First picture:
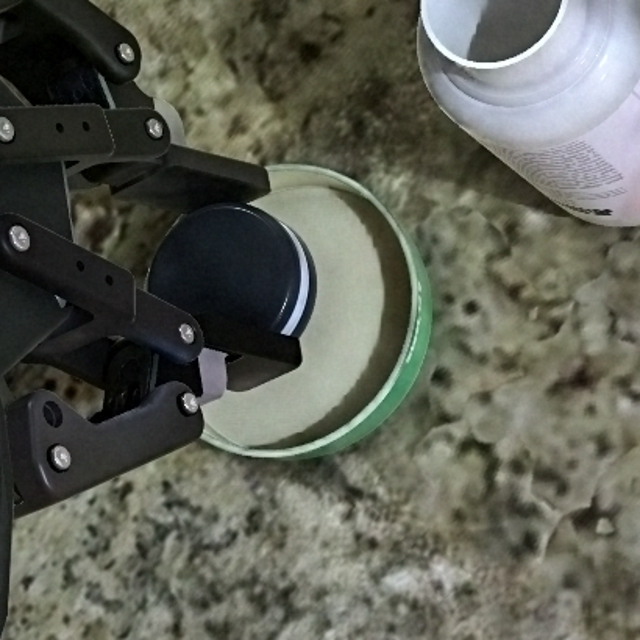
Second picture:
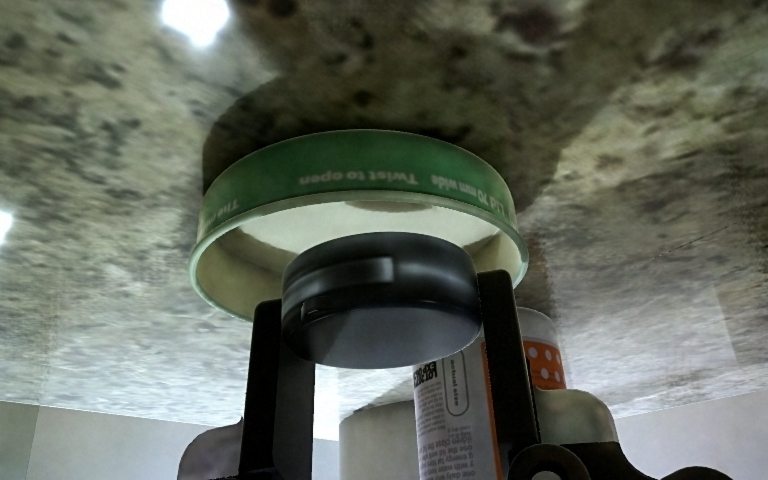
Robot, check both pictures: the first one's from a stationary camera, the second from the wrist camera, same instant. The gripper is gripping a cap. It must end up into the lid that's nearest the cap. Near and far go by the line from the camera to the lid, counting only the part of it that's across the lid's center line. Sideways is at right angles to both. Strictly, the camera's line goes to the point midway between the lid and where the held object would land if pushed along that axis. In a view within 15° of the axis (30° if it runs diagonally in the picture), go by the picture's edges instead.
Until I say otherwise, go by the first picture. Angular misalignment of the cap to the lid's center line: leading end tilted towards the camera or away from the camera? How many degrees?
Towards, 1°

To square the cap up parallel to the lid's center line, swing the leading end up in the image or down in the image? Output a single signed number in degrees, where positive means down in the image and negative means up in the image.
0

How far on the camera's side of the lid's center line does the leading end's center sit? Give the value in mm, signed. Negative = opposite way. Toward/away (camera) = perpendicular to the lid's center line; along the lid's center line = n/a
-8.5
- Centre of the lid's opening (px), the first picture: (274, 308)
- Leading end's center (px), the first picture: (242, 293)
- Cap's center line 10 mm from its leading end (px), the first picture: (225, 284)
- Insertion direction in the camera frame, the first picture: [0.49, 0.22, 0.84]
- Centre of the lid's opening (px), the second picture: (360, 282)
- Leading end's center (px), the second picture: (378, 276)
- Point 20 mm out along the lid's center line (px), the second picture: (363, 371)
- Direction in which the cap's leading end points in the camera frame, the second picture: [-0.06, -0.88, 0.47]
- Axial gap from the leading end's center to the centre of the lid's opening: 2.2 mm
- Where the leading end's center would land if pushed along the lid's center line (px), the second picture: (378, 267)
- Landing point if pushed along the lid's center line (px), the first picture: (246, 295)

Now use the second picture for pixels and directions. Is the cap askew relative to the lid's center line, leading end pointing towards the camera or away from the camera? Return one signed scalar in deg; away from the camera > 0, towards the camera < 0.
1
